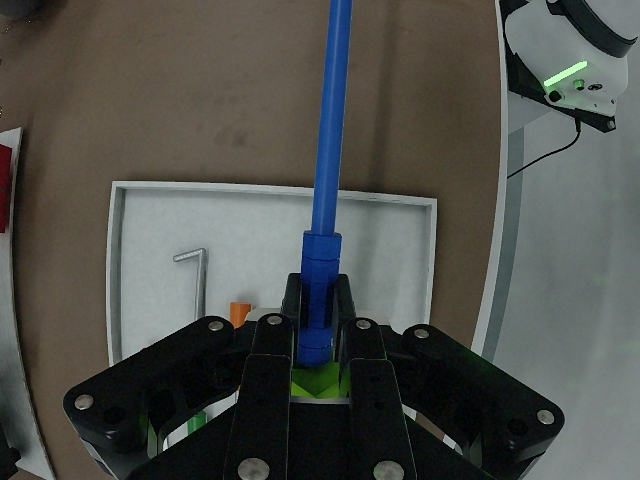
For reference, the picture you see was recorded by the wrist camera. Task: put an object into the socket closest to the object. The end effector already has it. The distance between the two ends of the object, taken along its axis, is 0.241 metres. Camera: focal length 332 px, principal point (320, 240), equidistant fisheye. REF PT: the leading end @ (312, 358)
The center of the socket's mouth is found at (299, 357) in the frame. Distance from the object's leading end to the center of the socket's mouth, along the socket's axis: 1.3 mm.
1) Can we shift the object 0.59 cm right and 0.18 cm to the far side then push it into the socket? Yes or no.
No. That move goes the wrong way. Tilt the object's back end 4° to the near side, pivoting on its leading end. Move the object 0.59 cm left and 0.18 cm to the far side. Then push it straight in.
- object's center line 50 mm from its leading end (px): (320, 256)
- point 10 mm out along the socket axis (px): (300, 340)
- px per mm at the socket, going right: 2.1
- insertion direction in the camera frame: [-0.06, 0.97, 0.24]
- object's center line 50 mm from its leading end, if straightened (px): (318, 258)
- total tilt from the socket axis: 4°
